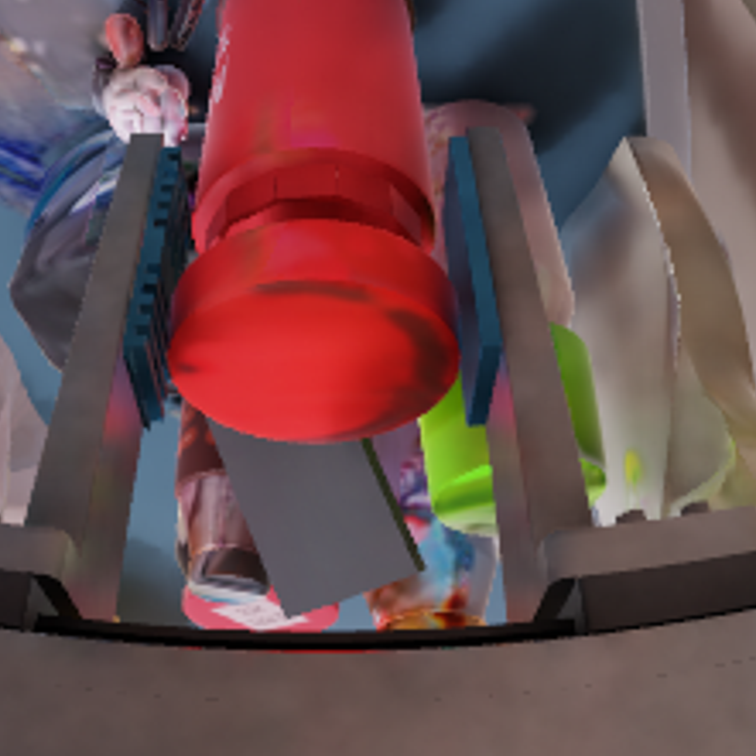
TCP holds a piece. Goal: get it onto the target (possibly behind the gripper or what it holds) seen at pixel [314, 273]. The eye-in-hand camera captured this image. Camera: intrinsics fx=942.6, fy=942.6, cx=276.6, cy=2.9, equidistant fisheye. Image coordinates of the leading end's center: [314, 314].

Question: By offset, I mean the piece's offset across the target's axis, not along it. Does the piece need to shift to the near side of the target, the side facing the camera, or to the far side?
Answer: far
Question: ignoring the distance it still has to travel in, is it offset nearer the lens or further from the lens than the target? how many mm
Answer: nearer the lens, 9.4 mm
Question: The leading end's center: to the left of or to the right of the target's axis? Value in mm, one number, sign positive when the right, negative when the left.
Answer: 0.1
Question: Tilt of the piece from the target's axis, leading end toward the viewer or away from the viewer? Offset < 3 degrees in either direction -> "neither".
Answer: neither
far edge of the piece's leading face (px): [313, 392]
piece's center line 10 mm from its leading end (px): [314, 362]
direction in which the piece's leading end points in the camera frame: [0.04, -0.54, 0.84]
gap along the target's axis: 17.4 mm
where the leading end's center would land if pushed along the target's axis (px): [315, 239]
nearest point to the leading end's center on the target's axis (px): [313, 347]
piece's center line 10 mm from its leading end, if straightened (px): [314, 362]
